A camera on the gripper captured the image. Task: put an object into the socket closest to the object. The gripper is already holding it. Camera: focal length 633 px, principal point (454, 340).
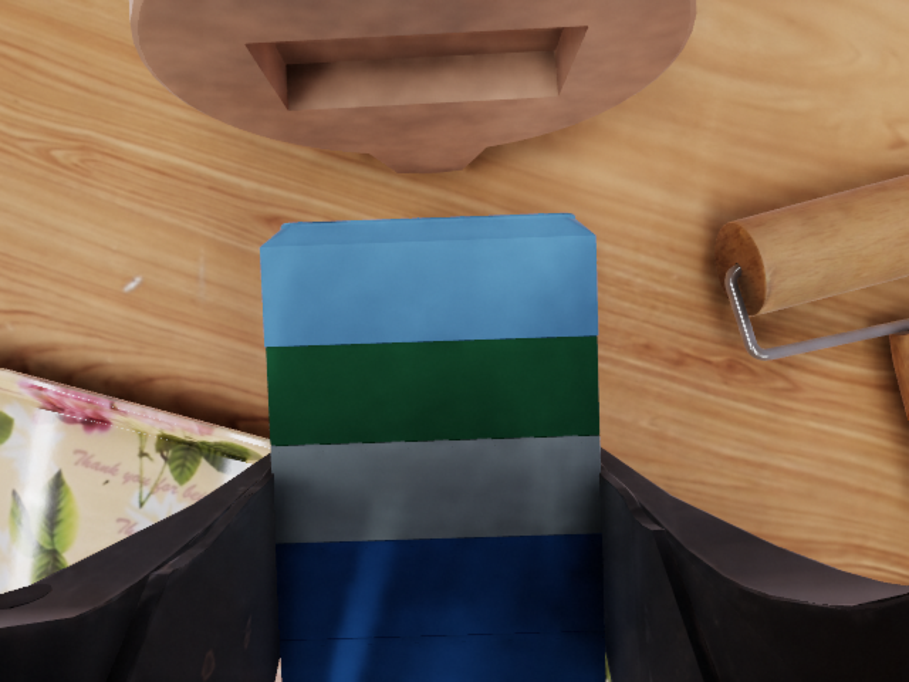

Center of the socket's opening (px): (420, 73)
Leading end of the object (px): (430, 226)
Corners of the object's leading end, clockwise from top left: (273, 222), (581, 211), (559, 230), (307, 239)
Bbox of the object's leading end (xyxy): [273, 211, 581, 239]
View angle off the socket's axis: 66°
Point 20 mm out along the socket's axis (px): (425, 165)
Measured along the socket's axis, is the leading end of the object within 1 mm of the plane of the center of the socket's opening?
No
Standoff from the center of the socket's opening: 33 mm
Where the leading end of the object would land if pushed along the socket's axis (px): (421, 73)
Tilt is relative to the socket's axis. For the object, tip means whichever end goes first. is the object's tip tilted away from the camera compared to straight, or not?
no
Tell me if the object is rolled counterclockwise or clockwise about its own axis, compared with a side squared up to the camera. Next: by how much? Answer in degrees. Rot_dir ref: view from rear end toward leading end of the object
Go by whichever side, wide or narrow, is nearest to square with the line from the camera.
Counterclockwise, 2°
